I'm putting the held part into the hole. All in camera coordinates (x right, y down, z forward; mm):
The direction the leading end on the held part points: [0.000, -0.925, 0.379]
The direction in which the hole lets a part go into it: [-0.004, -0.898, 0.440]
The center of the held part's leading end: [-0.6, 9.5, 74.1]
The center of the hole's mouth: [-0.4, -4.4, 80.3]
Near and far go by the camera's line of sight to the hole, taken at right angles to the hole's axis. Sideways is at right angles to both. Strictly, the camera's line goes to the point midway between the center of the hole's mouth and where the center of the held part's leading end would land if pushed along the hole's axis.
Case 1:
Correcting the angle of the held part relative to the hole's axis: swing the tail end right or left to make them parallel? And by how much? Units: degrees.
0 degrees
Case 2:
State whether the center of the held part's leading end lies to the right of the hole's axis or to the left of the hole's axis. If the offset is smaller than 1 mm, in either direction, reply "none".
none
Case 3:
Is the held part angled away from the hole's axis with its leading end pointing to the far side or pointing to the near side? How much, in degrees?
4 degrees to the near side
